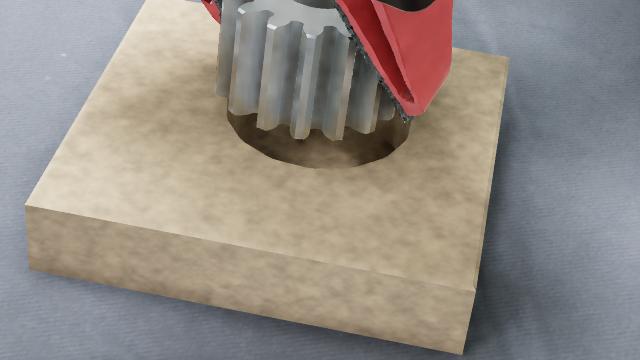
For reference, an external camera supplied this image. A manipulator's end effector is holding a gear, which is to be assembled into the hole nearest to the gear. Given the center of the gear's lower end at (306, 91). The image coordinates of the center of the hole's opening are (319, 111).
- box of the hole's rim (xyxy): [226, 61, 411, 168]
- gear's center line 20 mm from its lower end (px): (316, 13)
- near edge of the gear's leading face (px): (301, 140)
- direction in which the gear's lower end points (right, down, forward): [-0.12, 0.82, 0.55]
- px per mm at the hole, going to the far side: 2.5
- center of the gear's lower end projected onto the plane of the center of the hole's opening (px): (304, 107)
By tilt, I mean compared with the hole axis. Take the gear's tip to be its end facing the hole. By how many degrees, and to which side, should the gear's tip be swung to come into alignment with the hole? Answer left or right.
2 degrees, right
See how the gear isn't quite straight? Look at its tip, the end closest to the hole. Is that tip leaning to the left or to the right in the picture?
Left
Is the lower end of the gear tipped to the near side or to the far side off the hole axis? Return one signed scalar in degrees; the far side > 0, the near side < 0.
-4
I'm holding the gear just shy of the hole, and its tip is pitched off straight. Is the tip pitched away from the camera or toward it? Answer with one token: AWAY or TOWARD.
TOWARD
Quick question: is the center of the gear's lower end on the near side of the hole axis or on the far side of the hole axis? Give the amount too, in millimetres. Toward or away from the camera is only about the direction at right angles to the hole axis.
far side, 1 mm
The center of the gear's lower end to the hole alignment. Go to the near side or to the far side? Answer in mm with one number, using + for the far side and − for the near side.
-1
